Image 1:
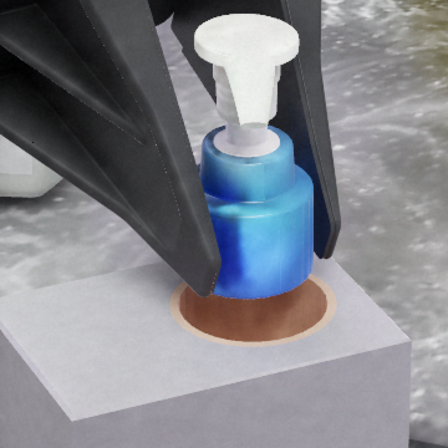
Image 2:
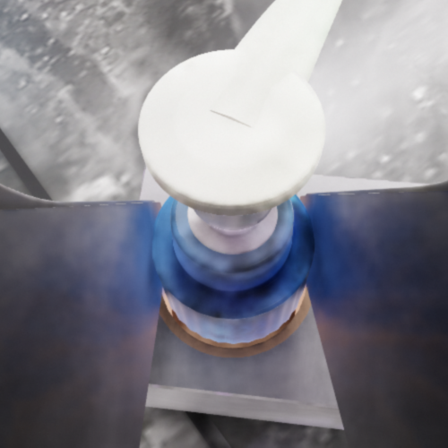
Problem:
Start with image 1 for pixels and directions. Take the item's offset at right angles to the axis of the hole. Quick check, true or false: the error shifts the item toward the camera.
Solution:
False

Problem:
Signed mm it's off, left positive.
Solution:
1.5 mm

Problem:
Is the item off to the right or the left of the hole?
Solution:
It's off to the left.

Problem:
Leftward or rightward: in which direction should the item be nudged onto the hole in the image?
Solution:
Rightward
